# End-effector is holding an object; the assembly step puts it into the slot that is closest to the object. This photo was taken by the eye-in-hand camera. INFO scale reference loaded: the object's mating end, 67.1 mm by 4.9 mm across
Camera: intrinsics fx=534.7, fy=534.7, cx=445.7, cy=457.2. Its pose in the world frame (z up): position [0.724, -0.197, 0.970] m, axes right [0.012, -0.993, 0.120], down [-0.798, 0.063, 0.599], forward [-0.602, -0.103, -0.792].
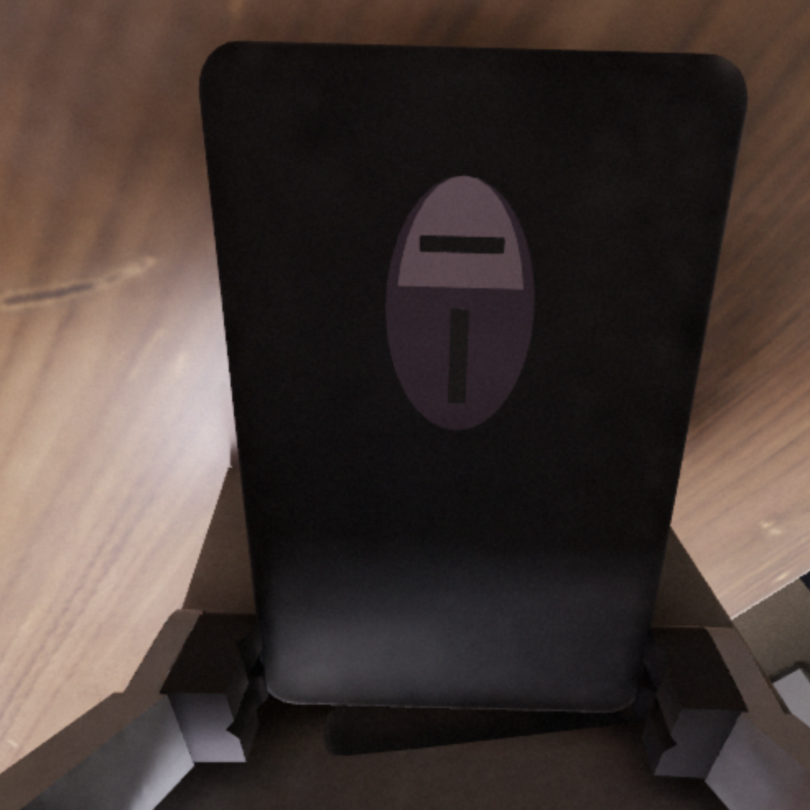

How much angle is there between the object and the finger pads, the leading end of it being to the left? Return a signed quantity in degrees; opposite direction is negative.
0
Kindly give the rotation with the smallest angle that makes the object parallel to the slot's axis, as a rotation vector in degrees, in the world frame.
[0, -17, 3]
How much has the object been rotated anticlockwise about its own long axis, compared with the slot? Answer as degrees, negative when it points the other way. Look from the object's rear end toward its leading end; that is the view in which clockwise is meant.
-8
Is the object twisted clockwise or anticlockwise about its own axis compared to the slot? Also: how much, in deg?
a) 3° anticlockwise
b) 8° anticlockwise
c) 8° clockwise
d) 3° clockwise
c
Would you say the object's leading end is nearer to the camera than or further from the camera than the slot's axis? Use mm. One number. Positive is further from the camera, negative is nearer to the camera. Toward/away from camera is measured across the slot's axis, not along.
-3.9
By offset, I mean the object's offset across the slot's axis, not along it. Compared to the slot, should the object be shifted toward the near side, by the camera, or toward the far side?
Toward the far side, 3.9 mm.
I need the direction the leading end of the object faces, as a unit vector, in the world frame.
[-0.95, 0.05, 0.29]
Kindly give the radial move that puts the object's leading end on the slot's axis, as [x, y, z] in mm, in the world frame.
[0.0, -12.6, -0.4]
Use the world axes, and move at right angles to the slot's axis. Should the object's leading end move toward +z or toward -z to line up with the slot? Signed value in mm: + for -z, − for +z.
0.4
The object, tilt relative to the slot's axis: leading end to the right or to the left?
right
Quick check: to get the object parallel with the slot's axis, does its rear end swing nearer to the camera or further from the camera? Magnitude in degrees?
17° nearer
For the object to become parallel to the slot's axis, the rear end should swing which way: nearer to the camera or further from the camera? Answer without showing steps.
nearer
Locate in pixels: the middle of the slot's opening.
[515, 709]
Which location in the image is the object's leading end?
[451, 703]
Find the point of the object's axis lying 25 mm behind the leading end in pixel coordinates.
[455, 585]
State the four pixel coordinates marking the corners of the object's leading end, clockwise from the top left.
[283, 690], [619, 699], [626, 716], [276, 707]
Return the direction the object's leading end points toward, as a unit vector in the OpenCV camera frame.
[-0.02, 0.94, 0.34]
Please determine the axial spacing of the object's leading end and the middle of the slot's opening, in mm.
5.8
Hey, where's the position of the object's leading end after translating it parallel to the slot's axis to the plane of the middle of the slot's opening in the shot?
[450, 719]
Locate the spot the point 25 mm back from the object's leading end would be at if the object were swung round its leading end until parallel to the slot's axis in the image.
[454, 618]
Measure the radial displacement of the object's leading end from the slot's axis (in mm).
12.6
